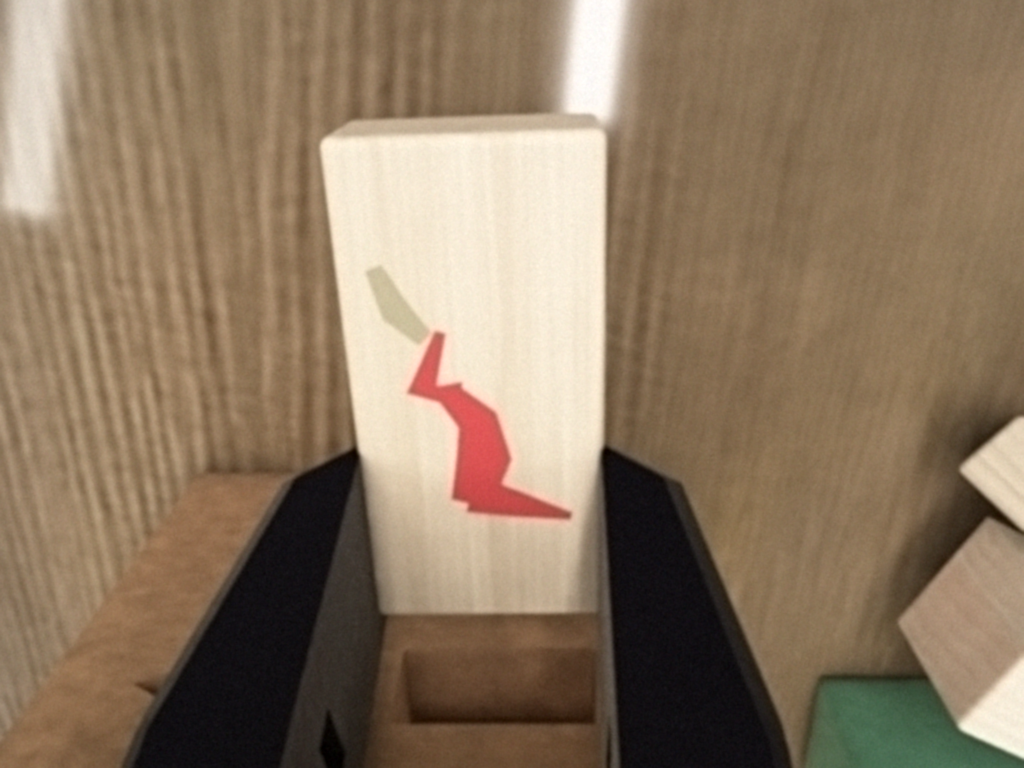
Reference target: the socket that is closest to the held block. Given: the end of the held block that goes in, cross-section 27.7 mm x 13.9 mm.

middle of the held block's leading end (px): [492, 581]
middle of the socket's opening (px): [497, 683]
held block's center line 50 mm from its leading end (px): [471, 197]
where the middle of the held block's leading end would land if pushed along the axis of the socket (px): [497, 693]
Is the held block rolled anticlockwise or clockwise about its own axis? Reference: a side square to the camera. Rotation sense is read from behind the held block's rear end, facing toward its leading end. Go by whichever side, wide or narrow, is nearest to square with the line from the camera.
clockwise
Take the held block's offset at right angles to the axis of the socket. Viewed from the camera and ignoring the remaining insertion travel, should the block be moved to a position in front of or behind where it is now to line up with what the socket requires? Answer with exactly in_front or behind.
behind
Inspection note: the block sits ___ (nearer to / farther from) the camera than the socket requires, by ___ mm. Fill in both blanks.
Nearer to, 1.9 mm
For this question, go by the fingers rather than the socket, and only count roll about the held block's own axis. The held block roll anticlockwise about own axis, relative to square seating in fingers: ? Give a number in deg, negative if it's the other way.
1
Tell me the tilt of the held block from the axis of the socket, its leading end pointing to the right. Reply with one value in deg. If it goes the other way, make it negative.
1
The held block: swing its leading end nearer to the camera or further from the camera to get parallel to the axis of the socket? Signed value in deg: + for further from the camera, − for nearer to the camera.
-1
